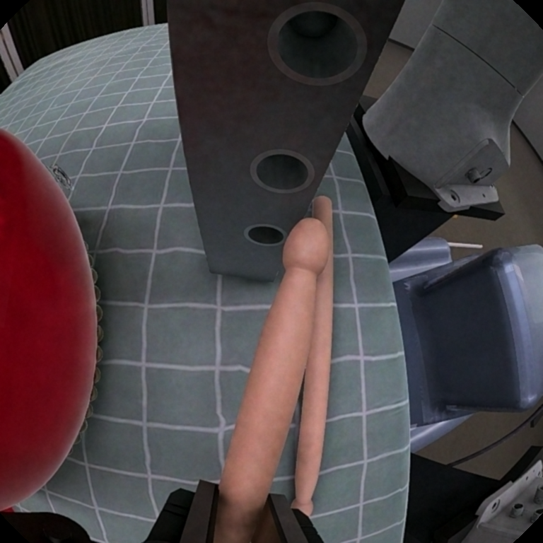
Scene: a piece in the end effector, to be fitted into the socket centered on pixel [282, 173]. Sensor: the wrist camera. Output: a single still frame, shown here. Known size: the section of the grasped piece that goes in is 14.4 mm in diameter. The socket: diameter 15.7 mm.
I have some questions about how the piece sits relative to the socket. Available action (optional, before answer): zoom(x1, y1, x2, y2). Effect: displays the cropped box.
zoom(160, 140, 440, 420)
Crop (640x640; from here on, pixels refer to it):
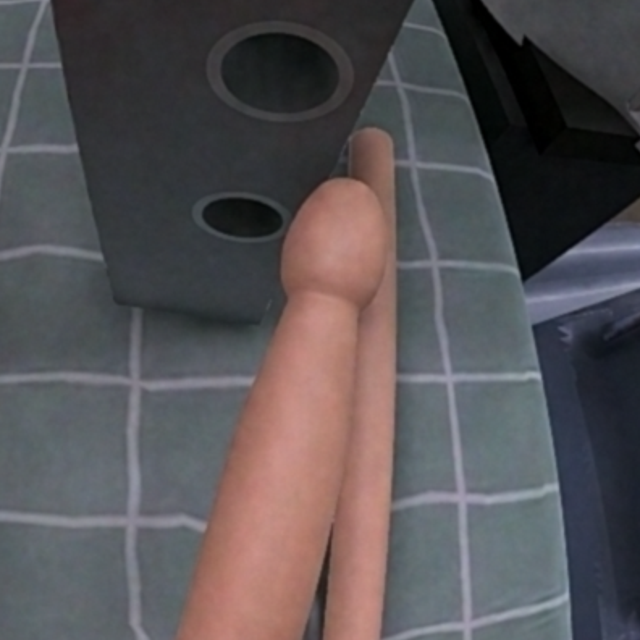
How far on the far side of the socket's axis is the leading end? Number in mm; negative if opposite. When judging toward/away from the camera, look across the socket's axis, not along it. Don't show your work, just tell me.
14
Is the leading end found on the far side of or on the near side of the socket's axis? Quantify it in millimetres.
14 mm to the far side
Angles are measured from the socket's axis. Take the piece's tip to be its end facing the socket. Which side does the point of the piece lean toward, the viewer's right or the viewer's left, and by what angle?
The viewer's right, 9°
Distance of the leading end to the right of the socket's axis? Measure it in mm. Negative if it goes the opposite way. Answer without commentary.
10
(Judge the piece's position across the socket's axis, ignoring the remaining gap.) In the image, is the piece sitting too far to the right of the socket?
Yes
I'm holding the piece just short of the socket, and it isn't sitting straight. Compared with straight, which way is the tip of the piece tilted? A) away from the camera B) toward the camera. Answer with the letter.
B
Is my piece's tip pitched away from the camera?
No.
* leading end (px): [350, 185]
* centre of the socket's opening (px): [279, 75]
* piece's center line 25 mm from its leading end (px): [312, 351]
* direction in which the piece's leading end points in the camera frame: [0.25, -0.93, 0.28]
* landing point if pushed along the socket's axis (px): [350, 142]
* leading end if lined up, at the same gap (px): [274, 120]
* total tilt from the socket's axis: 10°
